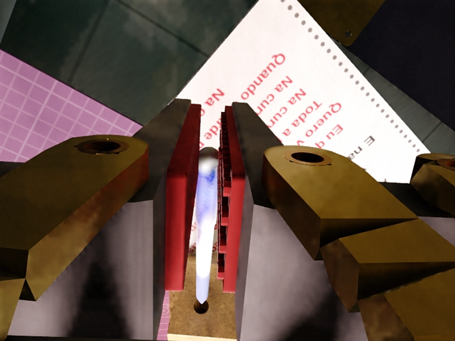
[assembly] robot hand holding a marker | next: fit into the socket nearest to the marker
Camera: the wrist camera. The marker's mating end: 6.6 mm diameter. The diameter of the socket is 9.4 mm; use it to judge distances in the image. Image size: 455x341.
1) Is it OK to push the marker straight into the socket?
Not yet. Swing the marker's back end 8° farther from the camera, pivoting on its leading end. Move the marker 1 mm closer to the camera. Then slide it straight in.
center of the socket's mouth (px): (201, 306)
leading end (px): (201, 302)
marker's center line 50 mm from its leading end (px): (203, 274)
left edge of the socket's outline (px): (193, 306)
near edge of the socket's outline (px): (201, 314)
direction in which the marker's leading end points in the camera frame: [-0.07, 0.57, 0.82]
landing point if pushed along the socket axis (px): (201, 304)
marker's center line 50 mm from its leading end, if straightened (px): (201, 262)
